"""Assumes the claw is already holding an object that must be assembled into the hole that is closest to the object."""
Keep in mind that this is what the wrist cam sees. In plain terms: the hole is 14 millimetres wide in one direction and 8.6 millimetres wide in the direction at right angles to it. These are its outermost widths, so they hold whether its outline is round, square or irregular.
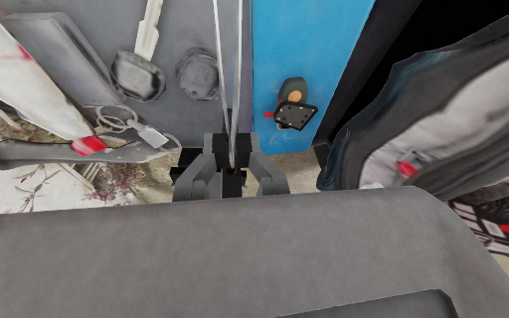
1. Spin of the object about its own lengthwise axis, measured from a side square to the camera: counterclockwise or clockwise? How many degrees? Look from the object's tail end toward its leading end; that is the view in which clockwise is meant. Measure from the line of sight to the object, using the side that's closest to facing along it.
Can't tell exactly from this view: somewhere between 10° clockwise and 18° counterclockwise. A closer look or another angle would help.
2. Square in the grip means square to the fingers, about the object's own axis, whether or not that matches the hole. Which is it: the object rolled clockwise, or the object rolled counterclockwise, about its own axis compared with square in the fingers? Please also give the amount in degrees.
Hard to tell from this view: probably between 0° and 28° counterclockwise. I'd look again from closer, or from another side.
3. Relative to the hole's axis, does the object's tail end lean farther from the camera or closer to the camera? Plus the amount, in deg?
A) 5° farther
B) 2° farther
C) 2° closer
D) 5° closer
D
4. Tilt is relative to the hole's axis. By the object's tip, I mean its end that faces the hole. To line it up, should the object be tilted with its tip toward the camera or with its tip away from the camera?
Tilt it 5° with its tip toward the camera.
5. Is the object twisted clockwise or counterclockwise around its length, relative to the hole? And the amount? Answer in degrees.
Hard to tell from this view: somewhere between 8° clockwise and 21° counterclockwise. A closer look or another angle would help.
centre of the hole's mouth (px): [231, 166]
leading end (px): [231, 165]
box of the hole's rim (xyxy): [226, 159, 237, 173]
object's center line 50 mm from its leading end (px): [230, 122]
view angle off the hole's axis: 34°
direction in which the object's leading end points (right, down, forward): [-0.10, 0.54, 0.84]
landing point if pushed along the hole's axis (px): [231, 166]
